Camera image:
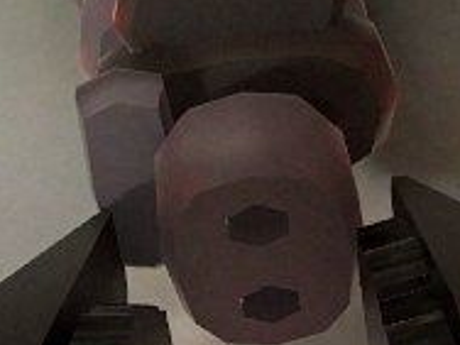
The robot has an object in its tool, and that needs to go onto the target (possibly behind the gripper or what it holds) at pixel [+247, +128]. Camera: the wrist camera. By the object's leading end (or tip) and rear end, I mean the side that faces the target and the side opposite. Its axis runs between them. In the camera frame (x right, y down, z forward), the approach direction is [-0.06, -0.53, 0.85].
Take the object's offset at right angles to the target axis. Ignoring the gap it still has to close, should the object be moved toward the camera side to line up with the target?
Yes

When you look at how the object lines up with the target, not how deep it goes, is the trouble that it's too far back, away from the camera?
Yes

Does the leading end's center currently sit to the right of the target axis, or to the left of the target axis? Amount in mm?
right, 0.1 mm

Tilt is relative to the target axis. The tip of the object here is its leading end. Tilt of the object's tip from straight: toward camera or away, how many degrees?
Toward, 13°
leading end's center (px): (255, 183)
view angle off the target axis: 36°
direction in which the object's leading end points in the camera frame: [-0.07, -0.70, 0.71]
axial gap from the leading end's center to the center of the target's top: 2.6 mm
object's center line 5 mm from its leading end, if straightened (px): (261, 229)
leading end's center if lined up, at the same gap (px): (250, 150)
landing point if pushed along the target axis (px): (253, 161)
